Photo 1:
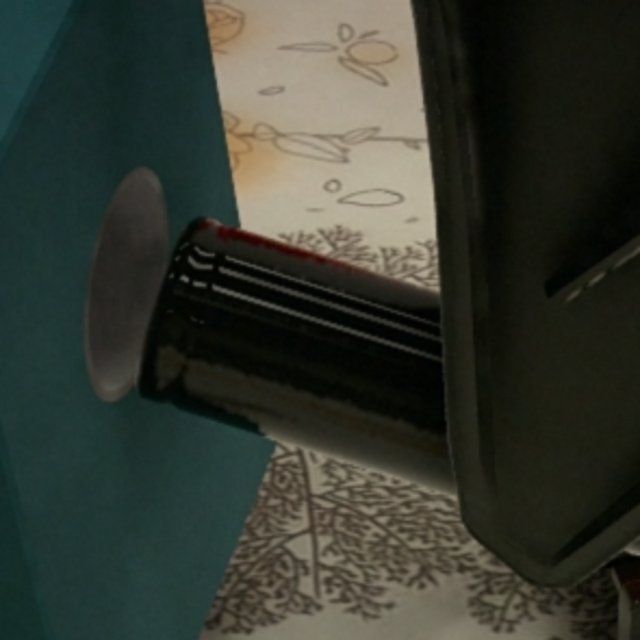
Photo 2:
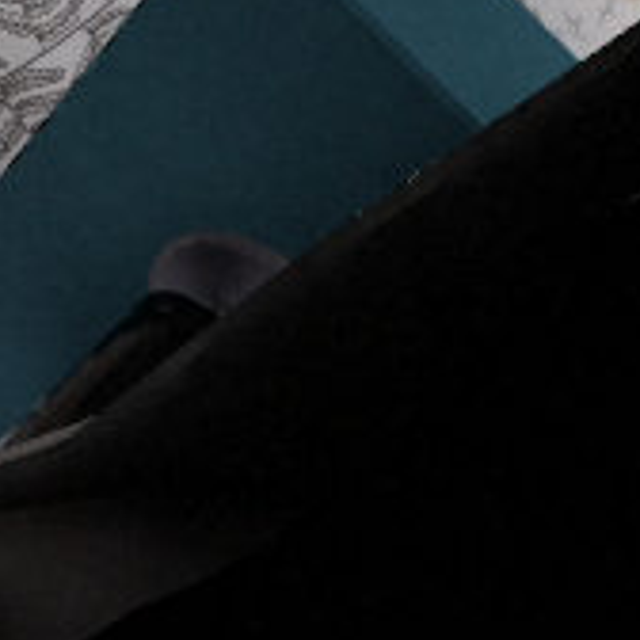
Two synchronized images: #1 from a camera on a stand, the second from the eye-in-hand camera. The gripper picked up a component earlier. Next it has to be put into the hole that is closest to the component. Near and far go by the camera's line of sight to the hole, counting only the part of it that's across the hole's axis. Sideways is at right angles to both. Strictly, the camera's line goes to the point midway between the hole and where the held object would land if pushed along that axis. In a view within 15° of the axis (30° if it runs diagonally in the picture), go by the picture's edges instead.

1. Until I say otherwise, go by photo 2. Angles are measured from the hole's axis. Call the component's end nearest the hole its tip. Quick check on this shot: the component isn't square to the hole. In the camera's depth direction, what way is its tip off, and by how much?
Toward the camera, 15.2°

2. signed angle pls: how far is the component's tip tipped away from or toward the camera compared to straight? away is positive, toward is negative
-15.2°

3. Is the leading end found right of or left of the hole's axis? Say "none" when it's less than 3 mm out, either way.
none

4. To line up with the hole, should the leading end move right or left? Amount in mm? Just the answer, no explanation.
0 mm

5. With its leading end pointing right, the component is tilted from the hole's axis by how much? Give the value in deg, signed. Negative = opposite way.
0.9

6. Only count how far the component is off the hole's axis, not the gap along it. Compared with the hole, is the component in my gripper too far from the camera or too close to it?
It's too far from the camera.
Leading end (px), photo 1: (161, 304)
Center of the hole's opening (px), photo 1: (127, 285)
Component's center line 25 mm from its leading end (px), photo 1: (410, 382)
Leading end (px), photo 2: (216, 357)
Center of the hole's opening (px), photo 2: (243, 331)
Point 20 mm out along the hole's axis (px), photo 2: (130, 462)
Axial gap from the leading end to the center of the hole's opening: 3 mm
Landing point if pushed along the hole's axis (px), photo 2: (233, 339)
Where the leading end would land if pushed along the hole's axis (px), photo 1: (130, 299)

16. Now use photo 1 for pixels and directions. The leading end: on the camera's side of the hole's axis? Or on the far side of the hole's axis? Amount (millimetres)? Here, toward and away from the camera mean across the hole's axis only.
Far side, 1 mm

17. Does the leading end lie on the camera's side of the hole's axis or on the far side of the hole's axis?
Far side
